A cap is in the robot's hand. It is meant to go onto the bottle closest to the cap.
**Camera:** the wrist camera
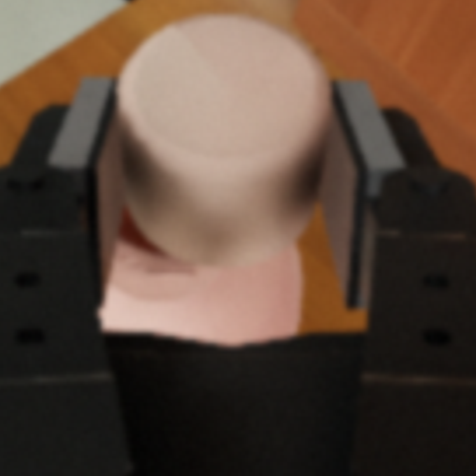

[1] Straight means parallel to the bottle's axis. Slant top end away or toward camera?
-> toward
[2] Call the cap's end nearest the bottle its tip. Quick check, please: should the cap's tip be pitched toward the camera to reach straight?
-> No
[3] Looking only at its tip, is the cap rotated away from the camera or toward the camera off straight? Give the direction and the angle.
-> Toward the camera, 8°
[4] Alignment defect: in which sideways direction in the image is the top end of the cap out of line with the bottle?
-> Left
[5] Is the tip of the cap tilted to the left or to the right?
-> The tip is tilted to the right.
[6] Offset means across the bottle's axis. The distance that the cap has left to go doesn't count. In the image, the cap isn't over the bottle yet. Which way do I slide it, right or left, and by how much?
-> Left, 9.2 mm
